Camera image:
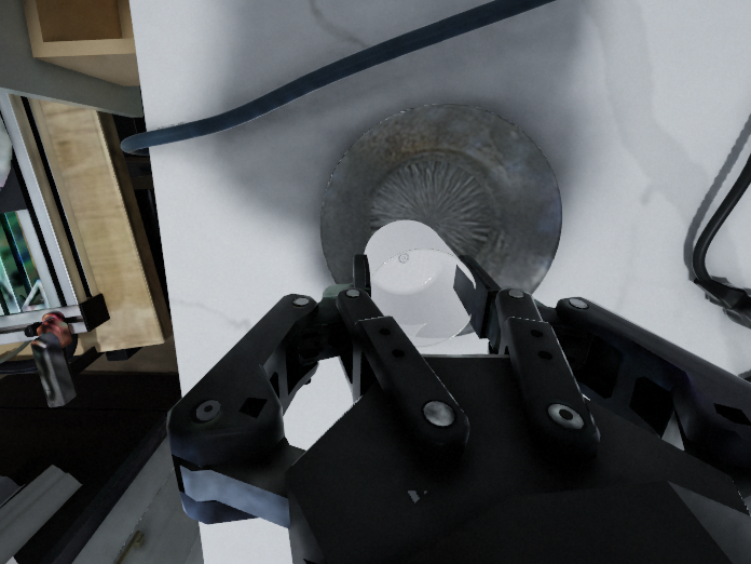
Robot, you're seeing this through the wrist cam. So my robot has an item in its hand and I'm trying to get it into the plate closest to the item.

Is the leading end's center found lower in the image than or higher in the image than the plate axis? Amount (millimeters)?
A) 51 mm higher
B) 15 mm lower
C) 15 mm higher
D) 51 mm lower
B
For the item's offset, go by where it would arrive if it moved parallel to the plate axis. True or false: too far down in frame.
True
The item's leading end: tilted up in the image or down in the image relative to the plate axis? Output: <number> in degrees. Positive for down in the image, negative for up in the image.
-6.4
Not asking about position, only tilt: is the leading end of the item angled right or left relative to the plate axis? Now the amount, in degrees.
3.0° left
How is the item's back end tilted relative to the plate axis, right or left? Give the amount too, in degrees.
3.0° right
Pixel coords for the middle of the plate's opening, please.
(437, 229)
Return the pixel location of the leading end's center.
(403, 257)
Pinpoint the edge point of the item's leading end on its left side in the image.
(364, 257)
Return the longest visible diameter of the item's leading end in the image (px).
79
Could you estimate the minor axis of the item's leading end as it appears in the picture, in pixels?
72
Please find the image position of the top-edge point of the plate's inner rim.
(444, 105)
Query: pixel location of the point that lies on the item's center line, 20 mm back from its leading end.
(409, 272)
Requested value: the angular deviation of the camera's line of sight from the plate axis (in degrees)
15.6
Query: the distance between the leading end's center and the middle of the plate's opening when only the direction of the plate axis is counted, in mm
5
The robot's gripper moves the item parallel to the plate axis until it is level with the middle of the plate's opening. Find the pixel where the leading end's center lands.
(402, 255)
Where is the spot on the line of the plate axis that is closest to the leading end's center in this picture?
(439, 231)
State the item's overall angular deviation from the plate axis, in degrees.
7.0
